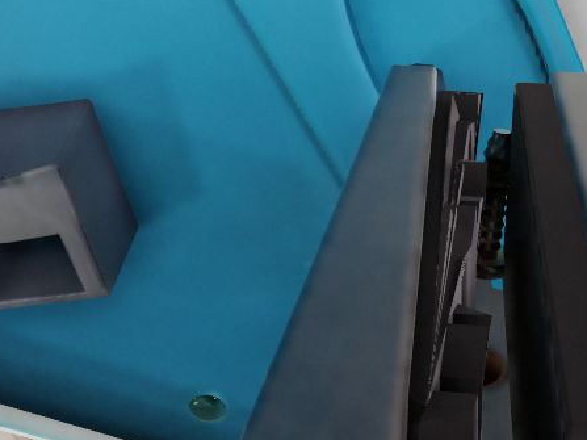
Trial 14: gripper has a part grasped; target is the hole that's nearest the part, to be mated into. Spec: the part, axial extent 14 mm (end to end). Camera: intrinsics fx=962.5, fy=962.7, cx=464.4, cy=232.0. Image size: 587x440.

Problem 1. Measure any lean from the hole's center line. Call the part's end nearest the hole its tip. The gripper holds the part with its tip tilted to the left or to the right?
The tip is tilted to the right.

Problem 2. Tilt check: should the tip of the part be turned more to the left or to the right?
left

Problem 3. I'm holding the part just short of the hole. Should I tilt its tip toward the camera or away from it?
Away from the camera.

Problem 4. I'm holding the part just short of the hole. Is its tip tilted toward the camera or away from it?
Toward the camera.

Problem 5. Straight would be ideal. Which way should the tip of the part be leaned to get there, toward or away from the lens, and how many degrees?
Away from the lens, 11°

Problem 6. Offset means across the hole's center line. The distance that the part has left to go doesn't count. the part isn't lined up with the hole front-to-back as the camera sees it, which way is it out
back, away from the camera

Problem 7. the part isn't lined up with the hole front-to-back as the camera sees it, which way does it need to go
forward, toward the camera
